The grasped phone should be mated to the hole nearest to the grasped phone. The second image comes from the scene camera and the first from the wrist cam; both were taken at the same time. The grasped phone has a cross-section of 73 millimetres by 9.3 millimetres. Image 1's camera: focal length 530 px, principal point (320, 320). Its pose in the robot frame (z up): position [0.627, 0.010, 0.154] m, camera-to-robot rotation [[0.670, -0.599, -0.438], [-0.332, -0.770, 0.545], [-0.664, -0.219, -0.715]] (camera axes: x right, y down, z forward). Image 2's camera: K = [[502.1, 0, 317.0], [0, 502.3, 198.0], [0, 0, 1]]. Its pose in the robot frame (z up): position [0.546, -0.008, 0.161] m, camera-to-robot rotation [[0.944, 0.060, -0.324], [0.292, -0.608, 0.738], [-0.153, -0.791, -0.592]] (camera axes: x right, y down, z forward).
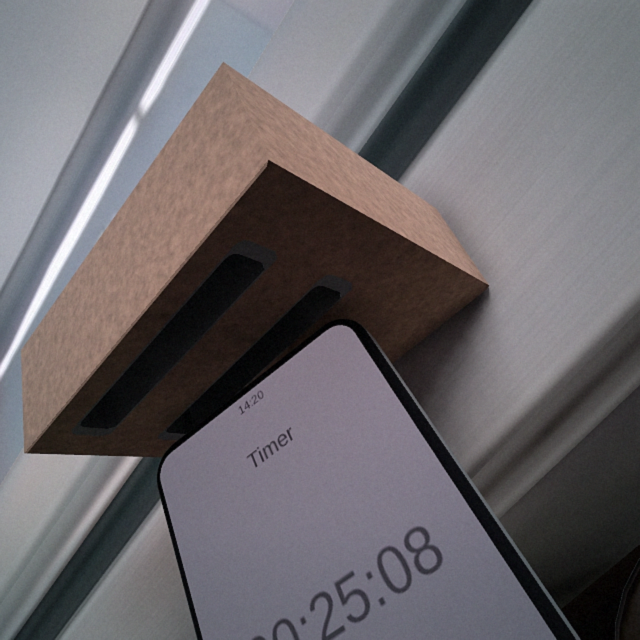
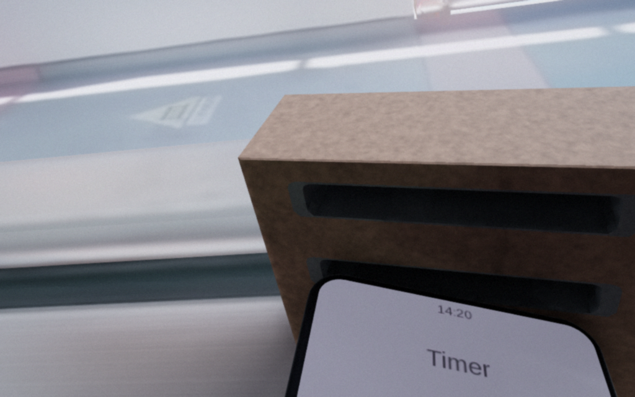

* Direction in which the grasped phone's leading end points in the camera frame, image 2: [0.16, -0.60, 0.78]
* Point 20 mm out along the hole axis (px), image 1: (265, 429)
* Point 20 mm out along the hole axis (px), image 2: (440, 344)
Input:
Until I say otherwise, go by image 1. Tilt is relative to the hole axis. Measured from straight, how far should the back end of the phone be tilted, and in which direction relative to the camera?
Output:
6.1°, away from the camera
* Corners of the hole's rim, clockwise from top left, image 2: (318, 258), (603, 285), (597, 314), (324, 284)
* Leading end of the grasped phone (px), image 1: (253, 390)
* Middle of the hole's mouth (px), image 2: (448, 284)
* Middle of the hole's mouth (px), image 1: (246, 369)
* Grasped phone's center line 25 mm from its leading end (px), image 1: (286, 464)
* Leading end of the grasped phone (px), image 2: (447, 305)
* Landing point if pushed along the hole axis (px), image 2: (450, 283)
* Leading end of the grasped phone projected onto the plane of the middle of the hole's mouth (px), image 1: (246, 367)
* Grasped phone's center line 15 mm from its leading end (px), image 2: (450, 352)
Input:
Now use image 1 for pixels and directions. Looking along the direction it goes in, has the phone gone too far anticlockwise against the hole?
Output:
No
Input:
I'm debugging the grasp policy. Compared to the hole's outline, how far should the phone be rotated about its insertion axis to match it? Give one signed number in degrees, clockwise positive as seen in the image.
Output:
-16.6°
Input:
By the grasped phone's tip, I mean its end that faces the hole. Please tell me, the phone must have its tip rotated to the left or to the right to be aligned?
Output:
To the right.
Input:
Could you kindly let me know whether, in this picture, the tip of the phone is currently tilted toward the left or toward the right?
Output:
The tip is tilted toward the left.
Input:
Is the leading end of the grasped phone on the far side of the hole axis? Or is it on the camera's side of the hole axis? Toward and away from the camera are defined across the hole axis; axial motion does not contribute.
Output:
Camera's side
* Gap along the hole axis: 0.0078 m
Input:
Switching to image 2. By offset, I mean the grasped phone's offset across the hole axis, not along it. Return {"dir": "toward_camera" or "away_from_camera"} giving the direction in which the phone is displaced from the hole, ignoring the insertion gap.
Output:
{"dir": "toward_camera"}
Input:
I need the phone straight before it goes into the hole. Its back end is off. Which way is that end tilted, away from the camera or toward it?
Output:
Toward the camera.
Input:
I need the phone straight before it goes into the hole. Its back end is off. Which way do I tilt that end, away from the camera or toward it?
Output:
Away from the camera.
